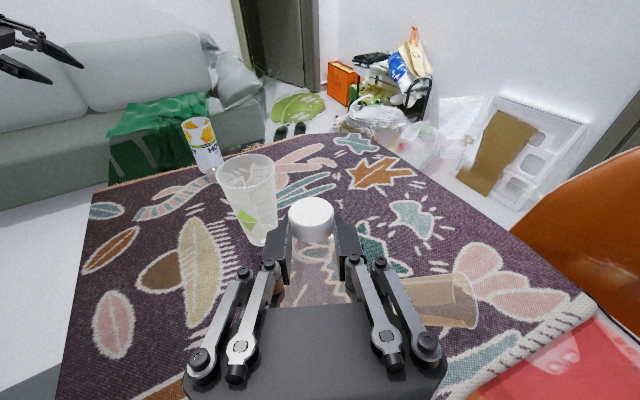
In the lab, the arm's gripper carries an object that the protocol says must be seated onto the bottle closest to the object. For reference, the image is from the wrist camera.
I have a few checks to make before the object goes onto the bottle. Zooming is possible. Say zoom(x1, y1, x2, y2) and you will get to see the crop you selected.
zoom(240, 180, 340, 280)
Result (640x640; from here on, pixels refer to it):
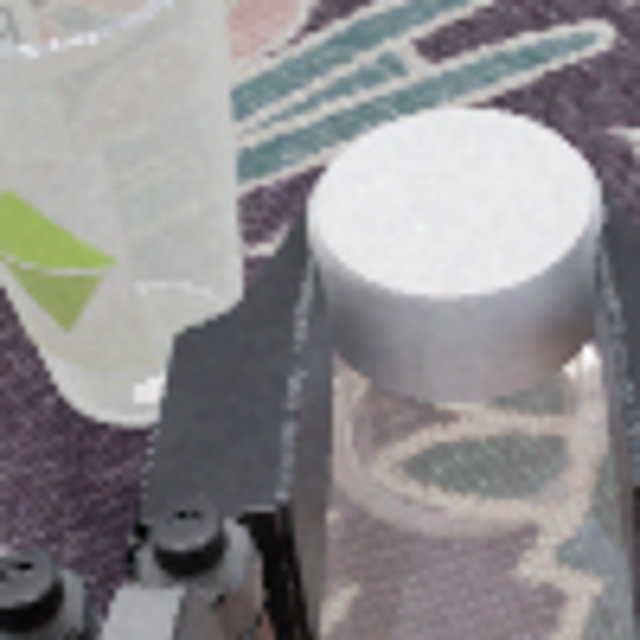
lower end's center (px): (462, 295)
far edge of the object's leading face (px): (455, 200)
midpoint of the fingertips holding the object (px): (458, 206)
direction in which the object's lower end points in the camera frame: [0.04, 0.76, 0.65]
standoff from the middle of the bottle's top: 19.5 mm
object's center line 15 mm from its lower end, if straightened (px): (455, 203)
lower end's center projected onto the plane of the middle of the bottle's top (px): (469, 400)

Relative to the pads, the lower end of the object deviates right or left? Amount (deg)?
left, 0.7°
